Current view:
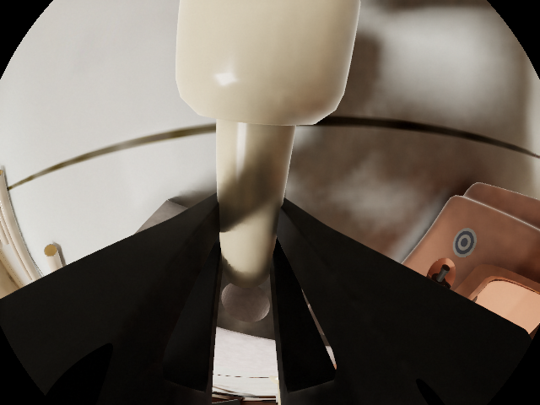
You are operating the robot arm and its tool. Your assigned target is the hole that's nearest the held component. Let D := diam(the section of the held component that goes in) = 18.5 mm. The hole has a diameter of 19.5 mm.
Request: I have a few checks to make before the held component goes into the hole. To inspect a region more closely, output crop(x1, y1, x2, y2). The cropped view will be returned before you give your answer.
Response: crop(180, 60, 500, 380)
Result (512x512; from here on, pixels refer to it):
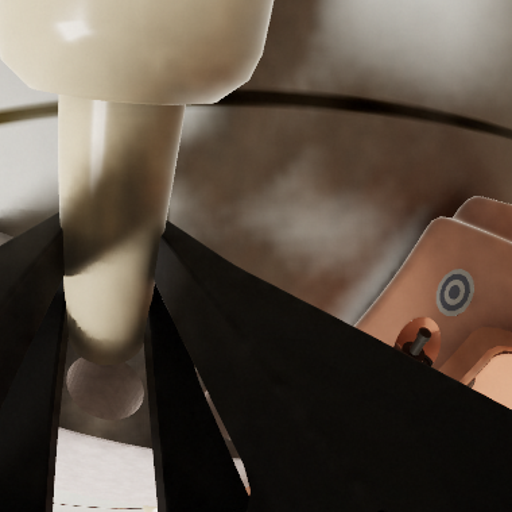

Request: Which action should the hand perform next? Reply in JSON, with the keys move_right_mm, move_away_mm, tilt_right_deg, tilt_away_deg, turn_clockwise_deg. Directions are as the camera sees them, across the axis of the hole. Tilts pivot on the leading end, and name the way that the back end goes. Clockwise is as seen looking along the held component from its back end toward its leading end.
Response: {"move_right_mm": 4.8, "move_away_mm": -3.9, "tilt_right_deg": 13, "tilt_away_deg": 5, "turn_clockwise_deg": 0}

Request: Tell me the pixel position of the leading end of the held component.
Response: (106, 337)

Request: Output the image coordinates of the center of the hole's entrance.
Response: (106, 385)

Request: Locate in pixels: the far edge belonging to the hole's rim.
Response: (118, 358)

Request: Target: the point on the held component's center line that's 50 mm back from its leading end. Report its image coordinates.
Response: (121, 107)

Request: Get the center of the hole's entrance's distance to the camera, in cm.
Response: 8.3 cm

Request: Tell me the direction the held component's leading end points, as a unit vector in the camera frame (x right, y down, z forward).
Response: [-0.11, 0.87, 0.49]

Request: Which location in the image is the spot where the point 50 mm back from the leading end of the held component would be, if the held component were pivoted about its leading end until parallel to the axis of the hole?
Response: (198, 124)

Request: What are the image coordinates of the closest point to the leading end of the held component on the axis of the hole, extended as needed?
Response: (120, 358)

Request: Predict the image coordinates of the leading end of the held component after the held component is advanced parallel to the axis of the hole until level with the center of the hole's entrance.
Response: (93, 365)

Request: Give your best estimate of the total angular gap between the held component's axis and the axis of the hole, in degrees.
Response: 14.2 deg
